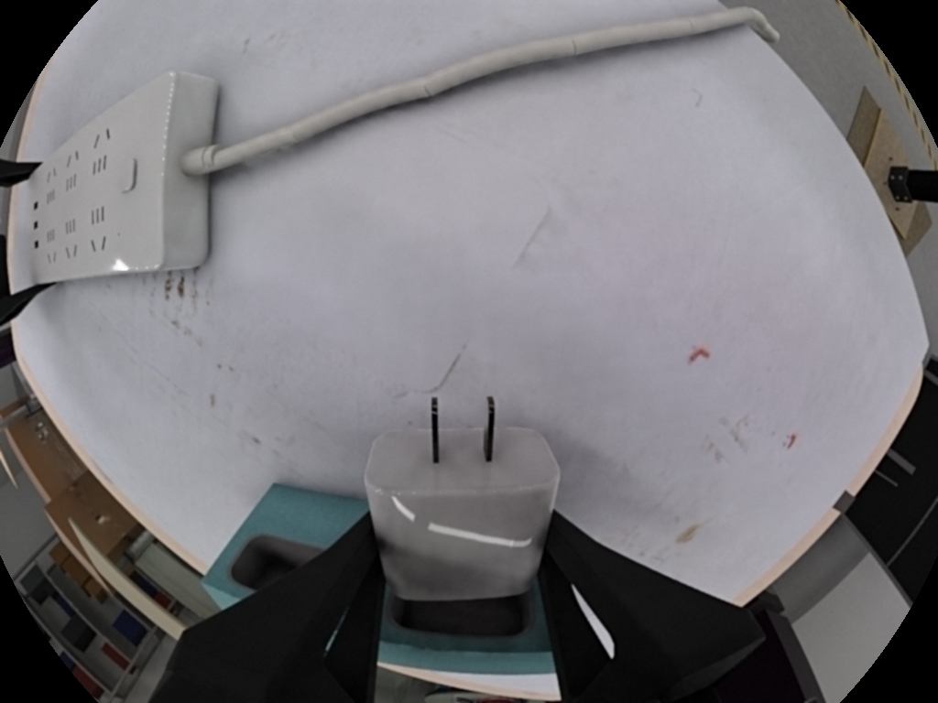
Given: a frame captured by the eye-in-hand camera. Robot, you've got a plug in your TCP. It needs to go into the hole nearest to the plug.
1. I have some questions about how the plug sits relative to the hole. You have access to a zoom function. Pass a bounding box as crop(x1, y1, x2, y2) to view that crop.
crop(320, 343, 680, 703)
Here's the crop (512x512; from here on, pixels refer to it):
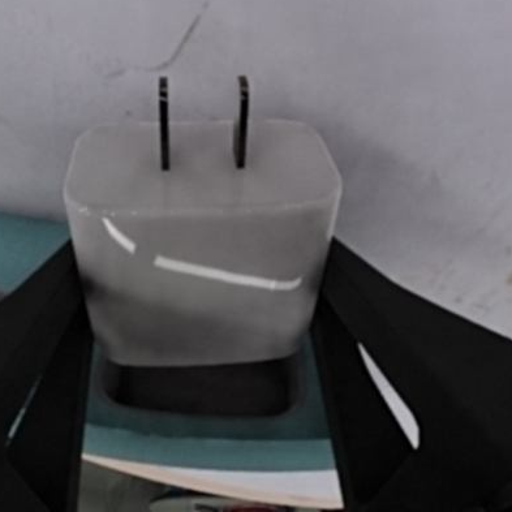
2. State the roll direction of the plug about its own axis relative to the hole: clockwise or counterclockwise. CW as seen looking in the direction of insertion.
counterclockwise
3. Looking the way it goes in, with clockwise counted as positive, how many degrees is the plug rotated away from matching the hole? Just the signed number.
-9
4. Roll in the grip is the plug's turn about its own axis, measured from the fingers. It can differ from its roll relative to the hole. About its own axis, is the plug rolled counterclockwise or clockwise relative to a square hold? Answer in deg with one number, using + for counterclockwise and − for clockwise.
2
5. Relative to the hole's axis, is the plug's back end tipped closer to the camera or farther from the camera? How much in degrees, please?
1° farther
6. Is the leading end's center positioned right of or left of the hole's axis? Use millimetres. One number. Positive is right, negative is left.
0.0
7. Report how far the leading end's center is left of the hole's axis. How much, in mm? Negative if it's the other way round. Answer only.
0.0
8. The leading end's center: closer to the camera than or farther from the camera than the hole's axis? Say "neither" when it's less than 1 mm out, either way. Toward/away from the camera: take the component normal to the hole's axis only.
farther
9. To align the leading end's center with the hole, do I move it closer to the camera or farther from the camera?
closer
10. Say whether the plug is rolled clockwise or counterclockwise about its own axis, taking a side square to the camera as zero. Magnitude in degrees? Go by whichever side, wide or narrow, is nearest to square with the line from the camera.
4° counterclockwise
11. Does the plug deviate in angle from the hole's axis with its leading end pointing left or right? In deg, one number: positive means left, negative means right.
1
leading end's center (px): (200, 320)
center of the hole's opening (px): (201, 366)
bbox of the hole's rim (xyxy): [94, 314, 300, 417]
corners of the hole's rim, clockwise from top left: (118, 314), (295, 325), (300, 417), (94, 402)
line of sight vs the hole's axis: 30°
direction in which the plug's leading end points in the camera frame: [-0.02, 0.95, 0.32]
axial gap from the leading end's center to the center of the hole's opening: 18.1 mm
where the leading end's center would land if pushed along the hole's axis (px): (201, 358)
